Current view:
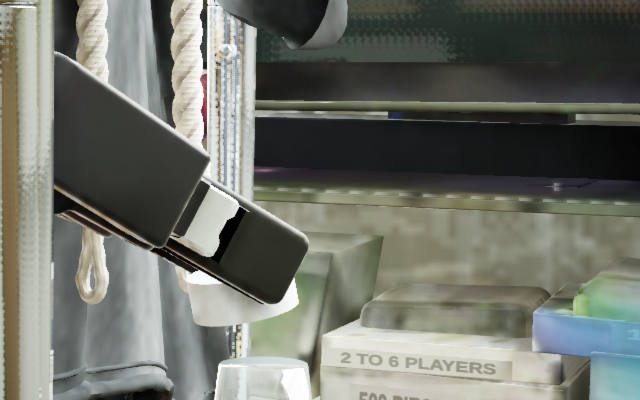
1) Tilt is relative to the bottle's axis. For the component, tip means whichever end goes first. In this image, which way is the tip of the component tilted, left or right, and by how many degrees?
Right, 11 degrees

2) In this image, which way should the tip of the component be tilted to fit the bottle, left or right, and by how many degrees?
Left, 11 degrees

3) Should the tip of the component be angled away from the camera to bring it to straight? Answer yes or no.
no

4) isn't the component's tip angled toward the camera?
no

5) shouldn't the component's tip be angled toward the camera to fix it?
yes

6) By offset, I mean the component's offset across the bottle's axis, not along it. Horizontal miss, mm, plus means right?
-5 mm
